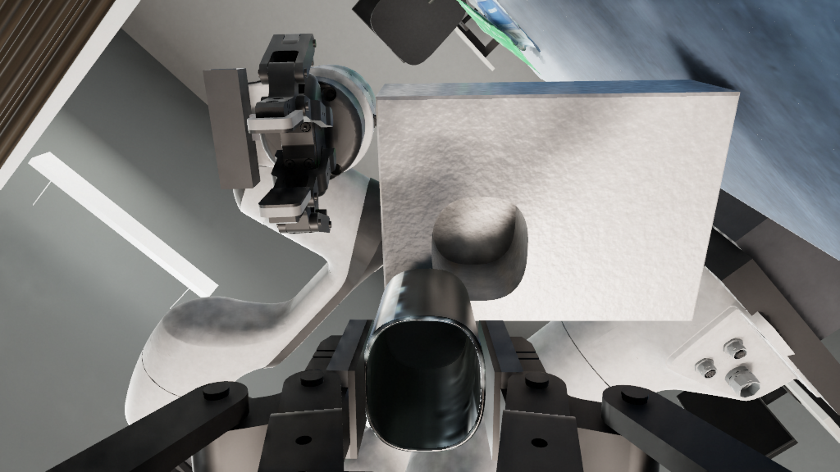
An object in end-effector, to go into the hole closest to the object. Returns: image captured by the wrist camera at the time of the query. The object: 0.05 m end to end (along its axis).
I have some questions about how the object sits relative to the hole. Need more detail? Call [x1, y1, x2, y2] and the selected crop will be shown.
[280, 22, 730, 472]
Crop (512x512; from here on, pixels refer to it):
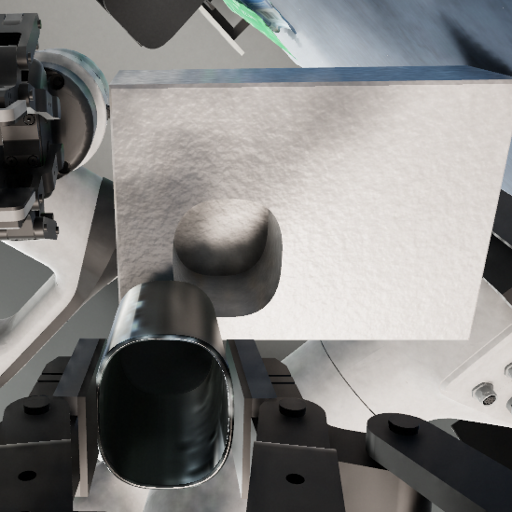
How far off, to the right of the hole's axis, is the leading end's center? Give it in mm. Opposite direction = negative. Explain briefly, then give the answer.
Leading end at [166, 338], hole at [227, 260]
Gap along the axis ≈ 6.0 mm
Pushed straight in, it lands at [166, 328]
Its miss has a component of 65.0 px to the left
Scale that way ≈ 3.26 px/mm
Offset = 65.0 / 3.26 = 19.9 mm
Answer: -19.9
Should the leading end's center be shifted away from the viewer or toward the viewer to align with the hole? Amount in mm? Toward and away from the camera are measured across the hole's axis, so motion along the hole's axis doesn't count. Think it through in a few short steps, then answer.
Leading end at [166, 338], hole at [227, 260]
Gap along the axis ≈ 6.0 mm
Pushed straight in, it lands at [166, 328]
Its miss has a component of 64.0 px away from the viewer
Scale that way ≈ 2.9 px/mm
Offset = 64.0 / 2.9 = 22.1 mm
Answer: Toward, 22.1 mm
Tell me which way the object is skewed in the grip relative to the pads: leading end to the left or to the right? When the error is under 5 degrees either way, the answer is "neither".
neither
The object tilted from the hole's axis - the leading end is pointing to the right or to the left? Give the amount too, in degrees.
Left, 1 degree
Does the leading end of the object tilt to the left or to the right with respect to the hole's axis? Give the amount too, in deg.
Left, 1 degree
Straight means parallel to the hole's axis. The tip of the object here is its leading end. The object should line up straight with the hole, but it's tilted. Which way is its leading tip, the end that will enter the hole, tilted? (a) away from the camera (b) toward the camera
a
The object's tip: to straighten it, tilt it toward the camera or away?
Toward, by 11°.
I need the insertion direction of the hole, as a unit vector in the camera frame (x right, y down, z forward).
[0.03, -0.38, 0.92]
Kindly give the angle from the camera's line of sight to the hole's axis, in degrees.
25 degrees
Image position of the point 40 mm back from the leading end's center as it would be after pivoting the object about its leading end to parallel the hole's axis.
[163, 424]
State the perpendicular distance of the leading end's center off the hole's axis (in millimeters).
29.7 mm
